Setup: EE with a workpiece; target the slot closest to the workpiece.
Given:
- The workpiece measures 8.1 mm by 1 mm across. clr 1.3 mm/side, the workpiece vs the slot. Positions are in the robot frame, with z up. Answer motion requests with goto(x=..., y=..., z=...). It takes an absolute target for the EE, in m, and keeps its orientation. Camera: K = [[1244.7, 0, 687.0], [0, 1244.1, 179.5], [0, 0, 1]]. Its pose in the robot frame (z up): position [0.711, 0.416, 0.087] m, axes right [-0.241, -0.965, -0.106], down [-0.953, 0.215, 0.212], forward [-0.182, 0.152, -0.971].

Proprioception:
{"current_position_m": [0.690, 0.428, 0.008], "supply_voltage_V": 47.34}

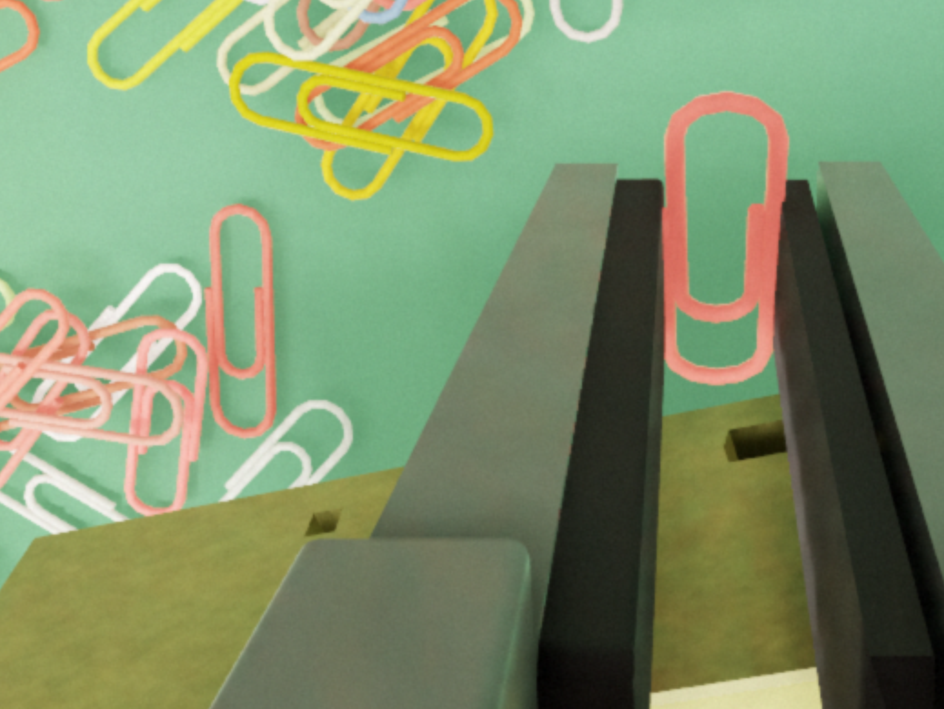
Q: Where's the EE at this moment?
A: [0.690, 0.428, 0.008]
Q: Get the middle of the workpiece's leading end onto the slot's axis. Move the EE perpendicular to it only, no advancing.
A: goto(x=0.690, y=0.424, z=0.008)
